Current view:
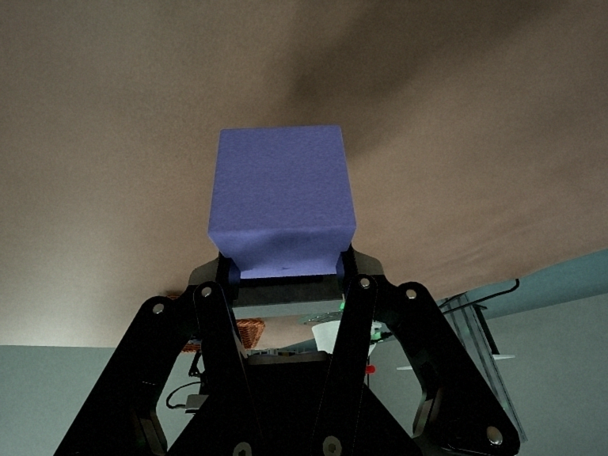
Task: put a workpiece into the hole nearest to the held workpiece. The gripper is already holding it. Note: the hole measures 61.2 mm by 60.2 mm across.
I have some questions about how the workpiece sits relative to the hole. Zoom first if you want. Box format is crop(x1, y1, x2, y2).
crop(170, 120, 430, 380)
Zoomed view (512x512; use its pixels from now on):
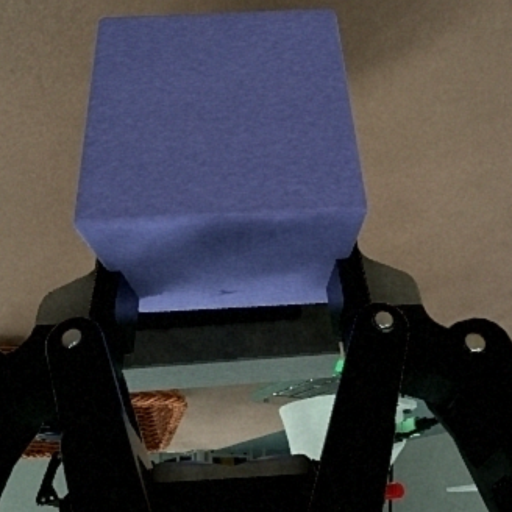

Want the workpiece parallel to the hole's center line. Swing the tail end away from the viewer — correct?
yes

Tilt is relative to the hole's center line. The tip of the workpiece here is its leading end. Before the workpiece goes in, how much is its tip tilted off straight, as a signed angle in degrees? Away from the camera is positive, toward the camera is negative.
+5.6°

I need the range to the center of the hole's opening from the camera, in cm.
19.2 cm

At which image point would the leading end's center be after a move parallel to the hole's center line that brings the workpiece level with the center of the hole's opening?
(237, 251)

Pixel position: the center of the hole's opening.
(211, 247)

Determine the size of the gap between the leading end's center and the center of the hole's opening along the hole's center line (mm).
21 mm

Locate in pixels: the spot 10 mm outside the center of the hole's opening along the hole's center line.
(208, 233)

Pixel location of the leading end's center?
(233, 222)

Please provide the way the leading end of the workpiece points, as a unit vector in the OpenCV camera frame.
[0.00, 0.45, 0.89]

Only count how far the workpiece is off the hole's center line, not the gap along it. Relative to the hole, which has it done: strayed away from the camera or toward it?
toward

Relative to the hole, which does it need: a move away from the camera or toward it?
away

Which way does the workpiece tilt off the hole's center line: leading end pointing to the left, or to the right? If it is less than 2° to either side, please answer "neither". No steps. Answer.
neither
